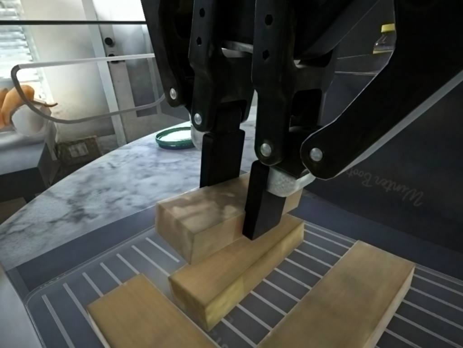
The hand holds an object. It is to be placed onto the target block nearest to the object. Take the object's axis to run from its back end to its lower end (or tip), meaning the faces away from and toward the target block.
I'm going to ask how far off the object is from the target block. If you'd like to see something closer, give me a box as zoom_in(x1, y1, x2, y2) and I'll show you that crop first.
zoom_in(80, 98, 330, 348)
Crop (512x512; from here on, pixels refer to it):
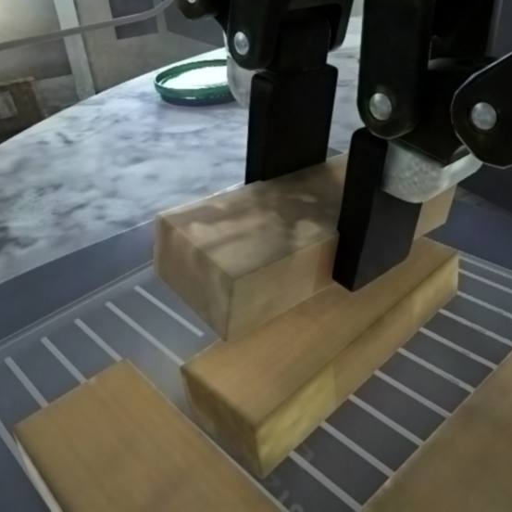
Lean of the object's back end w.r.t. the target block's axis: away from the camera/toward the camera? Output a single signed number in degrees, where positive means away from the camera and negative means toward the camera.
-2.1
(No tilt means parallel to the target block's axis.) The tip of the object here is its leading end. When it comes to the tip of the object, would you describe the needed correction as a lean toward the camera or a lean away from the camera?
Toward
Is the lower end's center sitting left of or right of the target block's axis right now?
left
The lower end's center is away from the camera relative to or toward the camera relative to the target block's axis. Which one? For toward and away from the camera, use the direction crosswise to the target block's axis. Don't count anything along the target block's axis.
away
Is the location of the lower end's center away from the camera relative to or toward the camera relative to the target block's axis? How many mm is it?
away, 3 mm
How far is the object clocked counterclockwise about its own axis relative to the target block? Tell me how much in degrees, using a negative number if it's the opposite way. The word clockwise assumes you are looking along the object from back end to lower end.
-1.4
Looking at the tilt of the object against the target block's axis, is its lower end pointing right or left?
left
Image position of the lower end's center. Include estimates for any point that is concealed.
(318, 244)
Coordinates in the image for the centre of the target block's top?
(334, 301)
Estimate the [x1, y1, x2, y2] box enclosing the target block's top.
[175, 220, 461, 431]
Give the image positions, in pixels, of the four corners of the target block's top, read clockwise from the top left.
(175, 366), (385, 220), (461, 249), (253, 431)
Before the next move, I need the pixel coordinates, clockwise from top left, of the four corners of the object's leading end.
(151, 272), (375, 183), (446, 223), (225, 345)
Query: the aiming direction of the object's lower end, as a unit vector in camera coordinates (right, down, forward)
[-0.15, 0.89, 0.43]
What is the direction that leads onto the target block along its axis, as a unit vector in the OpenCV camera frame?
[0.08, 0.91, 0.41]
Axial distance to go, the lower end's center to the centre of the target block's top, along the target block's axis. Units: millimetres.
15 mm
